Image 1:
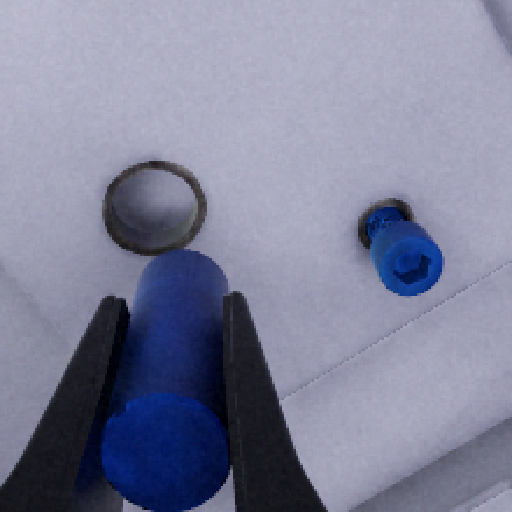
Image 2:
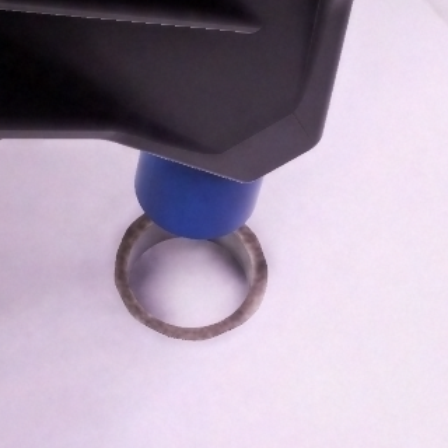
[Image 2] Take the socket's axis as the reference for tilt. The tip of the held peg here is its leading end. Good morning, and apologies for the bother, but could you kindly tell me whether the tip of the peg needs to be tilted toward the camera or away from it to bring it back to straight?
Away
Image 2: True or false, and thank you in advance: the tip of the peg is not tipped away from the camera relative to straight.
True
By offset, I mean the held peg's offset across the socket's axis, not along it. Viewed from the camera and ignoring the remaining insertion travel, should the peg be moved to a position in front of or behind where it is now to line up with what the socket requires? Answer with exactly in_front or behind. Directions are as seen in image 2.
behind
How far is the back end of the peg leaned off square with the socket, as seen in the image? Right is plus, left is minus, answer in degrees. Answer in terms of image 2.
5°
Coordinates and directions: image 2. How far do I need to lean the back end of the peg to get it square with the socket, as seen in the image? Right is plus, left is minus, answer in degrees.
-5°
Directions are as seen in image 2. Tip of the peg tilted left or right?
Left
